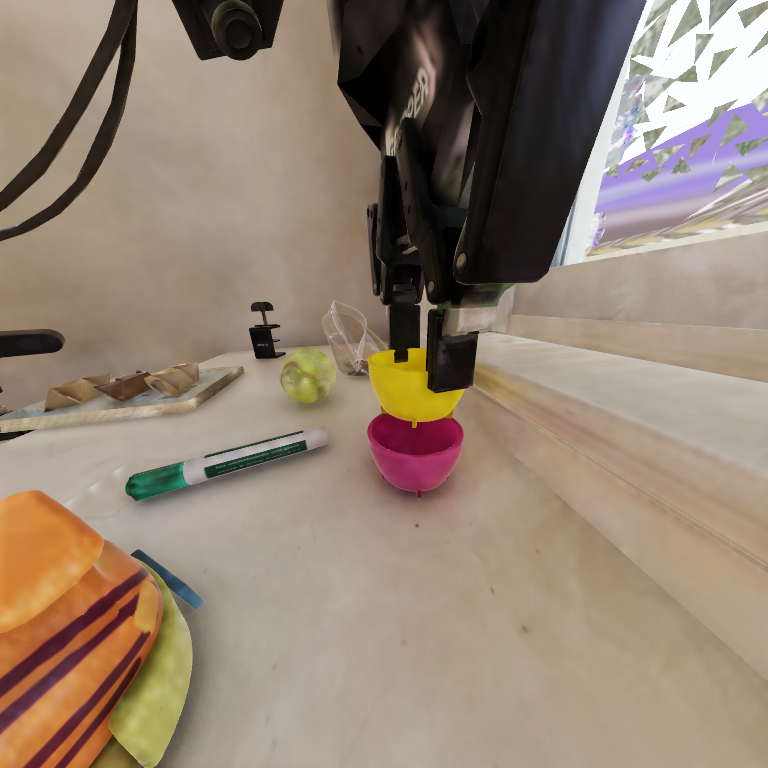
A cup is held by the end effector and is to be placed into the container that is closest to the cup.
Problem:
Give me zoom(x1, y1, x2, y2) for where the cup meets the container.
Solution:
zoom(350, 340, 520, 510)
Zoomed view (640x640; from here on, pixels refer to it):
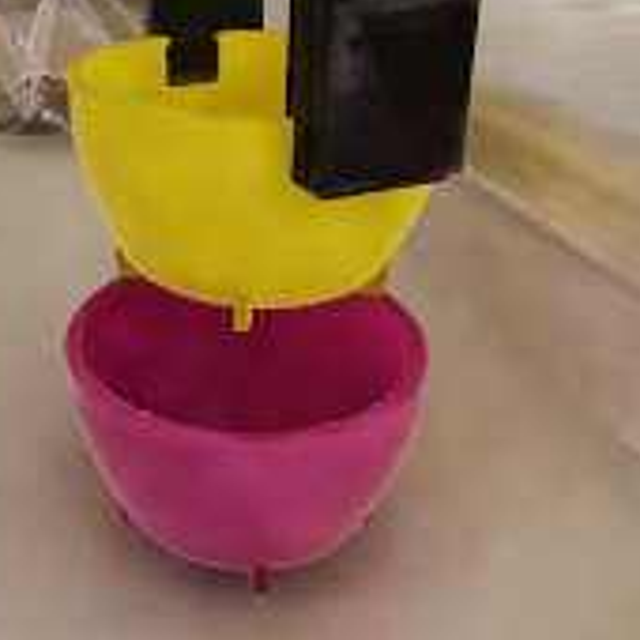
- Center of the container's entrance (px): [241, 328]
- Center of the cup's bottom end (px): [249, 265]
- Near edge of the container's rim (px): [240, 432]
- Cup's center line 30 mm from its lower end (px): [256, 92]
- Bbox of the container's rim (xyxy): [79, 256, 412, 431]
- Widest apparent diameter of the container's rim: 334 px
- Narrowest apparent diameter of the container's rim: 174 px
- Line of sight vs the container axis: 59.3°
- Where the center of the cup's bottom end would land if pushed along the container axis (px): [249, 311]
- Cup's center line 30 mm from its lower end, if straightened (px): [251, 92]

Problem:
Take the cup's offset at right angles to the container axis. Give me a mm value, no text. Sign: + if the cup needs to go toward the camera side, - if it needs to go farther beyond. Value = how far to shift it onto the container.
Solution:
5.6

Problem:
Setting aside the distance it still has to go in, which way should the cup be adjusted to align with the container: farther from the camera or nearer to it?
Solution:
Nearer

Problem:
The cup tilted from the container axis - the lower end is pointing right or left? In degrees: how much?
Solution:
Left, 1.5°
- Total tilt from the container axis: 1.5°
